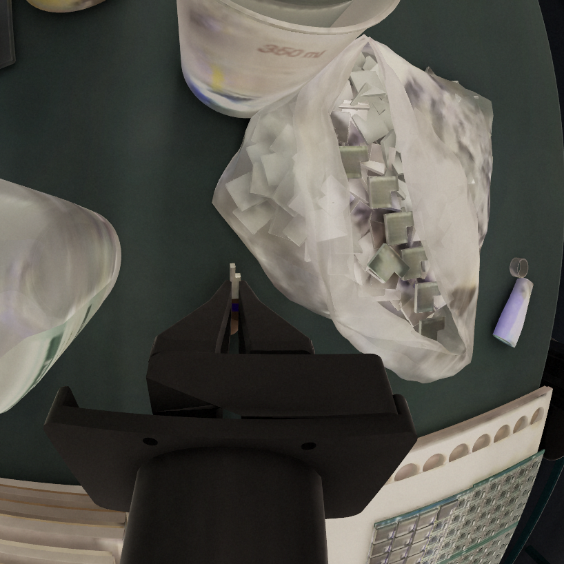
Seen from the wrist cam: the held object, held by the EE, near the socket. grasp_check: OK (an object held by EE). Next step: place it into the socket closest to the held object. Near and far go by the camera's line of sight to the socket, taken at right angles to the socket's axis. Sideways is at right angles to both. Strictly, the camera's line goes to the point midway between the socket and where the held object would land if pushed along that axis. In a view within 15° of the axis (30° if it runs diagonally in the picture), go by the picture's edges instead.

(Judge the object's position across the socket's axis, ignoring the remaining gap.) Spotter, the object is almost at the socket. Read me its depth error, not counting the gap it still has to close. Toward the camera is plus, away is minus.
-1.2 mm

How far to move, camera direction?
1.2 mm toward the camera.

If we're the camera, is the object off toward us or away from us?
away from us

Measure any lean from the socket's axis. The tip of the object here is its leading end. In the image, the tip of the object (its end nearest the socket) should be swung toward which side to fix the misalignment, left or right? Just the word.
left

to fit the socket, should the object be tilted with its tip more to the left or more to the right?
left

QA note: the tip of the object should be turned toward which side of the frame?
Left

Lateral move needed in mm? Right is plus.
4.0 mm

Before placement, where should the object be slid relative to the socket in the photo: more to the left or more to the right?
It should be slid more to the right.

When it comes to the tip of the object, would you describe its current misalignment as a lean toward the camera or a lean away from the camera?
Toward
